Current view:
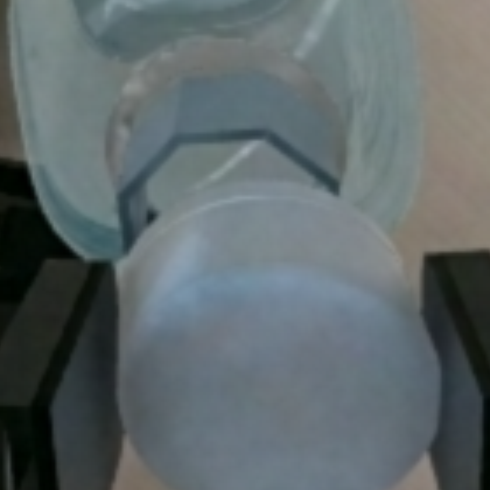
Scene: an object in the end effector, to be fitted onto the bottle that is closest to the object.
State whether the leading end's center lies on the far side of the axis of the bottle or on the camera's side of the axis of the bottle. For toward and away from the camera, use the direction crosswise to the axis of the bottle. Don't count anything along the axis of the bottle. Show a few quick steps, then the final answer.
Leading end at [264, 308], bottle at [230, 230]
Gap along the axis ≈ 11.0 mm
Pushed straight on, it lands at [263, 258]
Its miss has a component of 27.5 px away from the camera
Scale that way ≈ 7.32 px/mm
Offset = 27.5 / 7.32 = 3.8 mm
Answer: far side
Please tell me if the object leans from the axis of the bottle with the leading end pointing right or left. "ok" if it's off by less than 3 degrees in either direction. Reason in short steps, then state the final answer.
Leading end at [264, 308]
20 mm back along its center line: [263, 413]
If it were straight, that would be at [265, 418]
The difference has a component of 2.5 px left
At about 10.52 px/mm, that's 2.5 / 10.52 = 0.2 mm
Its rear end leans asin(0.2 / 20) = 1° that way, so its leading end points right
Answer: ok
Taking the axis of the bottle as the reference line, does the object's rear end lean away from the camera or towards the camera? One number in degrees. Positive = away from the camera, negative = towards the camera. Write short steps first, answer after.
If it were straight, the object would be seen about 33° from end-on
It's seen about 31° from end-on
Its rear end leans 33 - 31 = 2° towards the camera, so its leading end points away from the camera
Answer: -2
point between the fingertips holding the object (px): [270, 367]
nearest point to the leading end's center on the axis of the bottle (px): [228, 279]
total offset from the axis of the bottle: 5.4 mm
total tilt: 2 degrees
